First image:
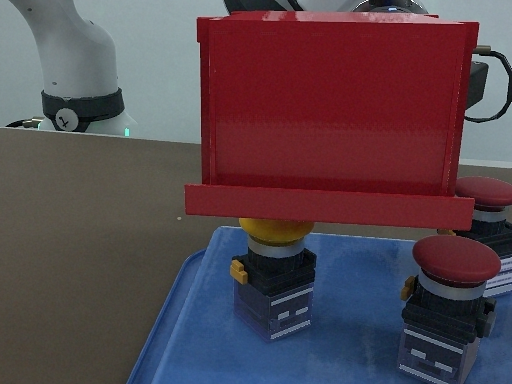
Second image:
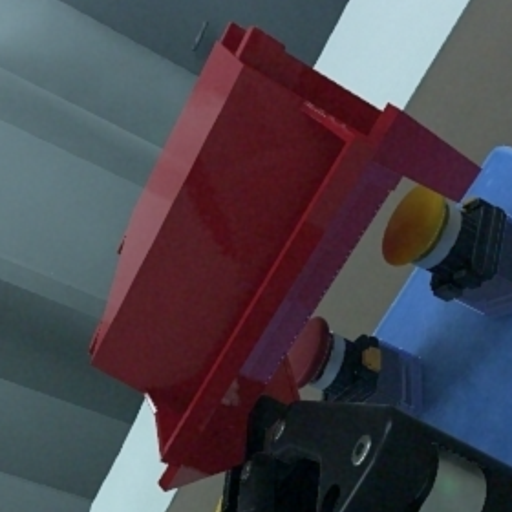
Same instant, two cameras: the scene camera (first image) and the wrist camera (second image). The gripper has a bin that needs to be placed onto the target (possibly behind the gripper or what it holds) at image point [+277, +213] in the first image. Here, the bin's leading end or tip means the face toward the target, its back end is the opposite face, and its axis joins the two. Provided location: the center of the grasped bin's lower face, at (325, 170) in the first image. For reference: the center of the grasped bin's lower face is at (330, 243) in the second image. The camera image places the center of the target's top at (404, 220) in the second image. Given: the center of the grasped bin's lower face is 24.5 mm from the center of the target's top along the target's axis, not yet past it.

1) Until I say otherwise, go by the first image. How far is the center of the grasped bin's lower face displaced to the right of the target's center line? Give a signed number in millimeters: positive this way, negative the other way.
+23.1

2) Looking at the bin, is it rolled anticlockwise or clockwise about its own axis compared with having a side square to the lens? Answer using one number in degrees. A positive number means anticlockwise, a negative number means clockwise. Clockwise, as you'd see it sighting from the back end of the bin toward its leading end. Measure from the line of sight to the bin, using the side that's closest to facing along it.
0

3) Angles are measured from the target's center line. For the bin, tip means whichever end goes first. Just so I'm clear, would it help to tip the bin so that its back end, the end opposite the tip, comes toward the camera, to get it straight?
Yes

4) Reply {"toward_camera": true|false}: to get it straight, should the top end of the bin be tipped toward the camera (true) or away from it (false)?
{"toward_camera": true}

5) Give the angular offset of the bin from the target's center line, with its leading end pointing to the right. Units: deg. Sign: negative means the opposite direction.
+1
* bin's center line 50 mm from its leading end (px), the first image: (330, 71)
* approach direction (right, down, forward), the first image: [-0.03, 0.93, 0.37]
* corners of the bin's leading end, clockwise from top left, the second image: (356, 102), (484, 170), (292, 450), (251, 281)
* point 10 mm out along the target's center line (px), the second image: (385, 210)
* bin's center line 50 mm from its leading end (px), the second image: (226, 190)
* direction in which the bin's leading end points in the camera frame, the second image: [0.86, 0.40, 0.33]
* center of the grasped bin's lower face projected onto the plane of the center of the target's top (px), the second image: (378, 267)
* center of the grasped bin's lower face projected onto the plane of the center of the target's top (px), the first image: (321, 214)
